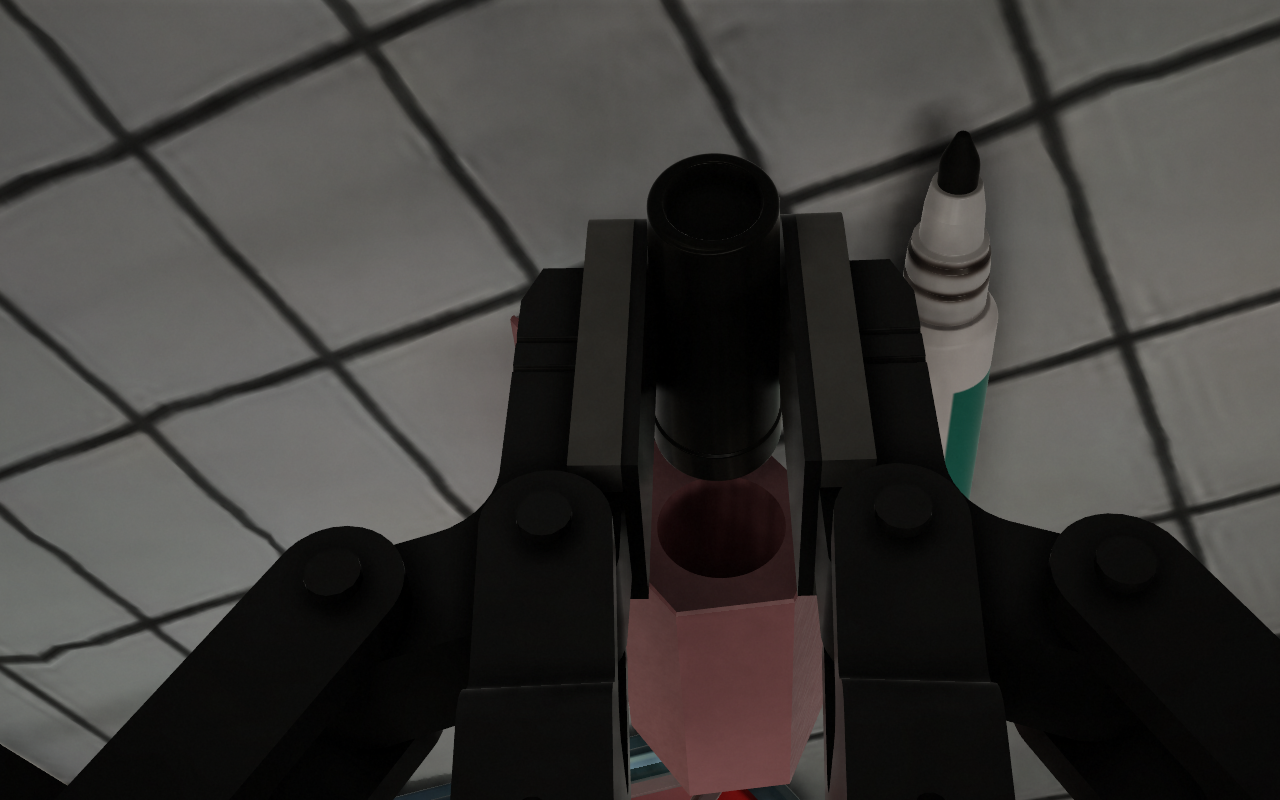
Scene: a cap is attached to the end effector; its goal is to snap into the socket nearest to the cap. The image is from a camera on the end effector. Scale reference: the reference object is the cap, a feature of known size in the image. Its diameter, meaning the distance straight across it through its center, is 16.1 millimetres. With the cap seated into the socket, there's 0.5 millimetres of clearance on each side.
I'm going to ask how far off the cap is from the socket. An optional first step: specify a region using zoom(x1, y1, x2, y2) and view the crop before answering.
zoom(370, 40, 1030, 700)
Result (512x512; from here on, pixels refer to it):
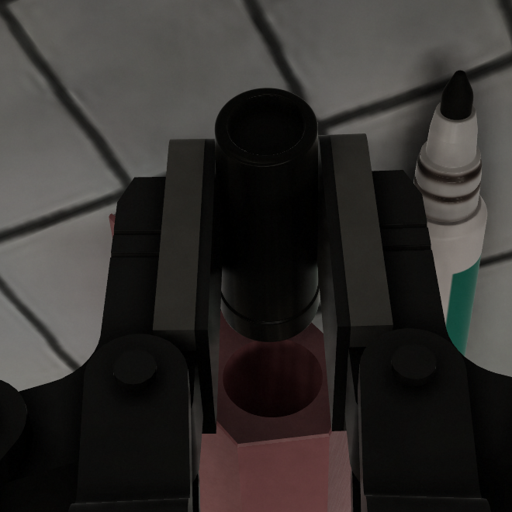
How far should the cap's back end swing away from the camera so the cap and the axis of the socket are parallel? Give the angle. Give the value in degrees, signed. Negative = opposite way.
+9.5
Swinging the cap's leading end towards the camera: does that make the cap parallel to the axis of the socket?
Yes
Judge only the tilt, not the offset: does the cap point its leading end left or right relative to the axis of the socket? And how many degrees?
Left, 0.5°
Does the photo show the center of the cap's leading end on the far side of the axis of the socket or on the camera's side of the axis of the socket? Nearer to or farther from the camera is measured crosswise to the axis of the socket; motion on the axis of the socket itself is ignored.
Far side
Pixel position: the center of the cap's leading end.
(269, 301)
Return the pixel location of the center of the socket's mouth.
(272, 376)
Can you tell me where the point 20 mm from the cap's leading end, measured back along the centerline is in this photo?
(267, 229)
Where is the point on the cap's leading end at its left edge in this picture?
(219, 302)
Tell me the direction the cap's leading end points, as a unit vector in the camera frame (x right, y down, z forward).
[0.05, 0.55, 0.83]
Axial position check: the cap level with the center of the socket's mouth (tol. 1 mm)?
No
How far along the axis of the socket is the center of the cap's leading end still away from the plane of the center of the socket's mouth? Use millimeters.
16.5 mm
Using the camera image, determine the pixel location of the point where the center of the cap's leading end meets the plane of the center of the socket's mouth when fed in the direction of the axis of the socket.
(271, 364)
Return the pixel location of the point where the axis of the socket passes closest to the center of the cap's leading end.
(270, 313)
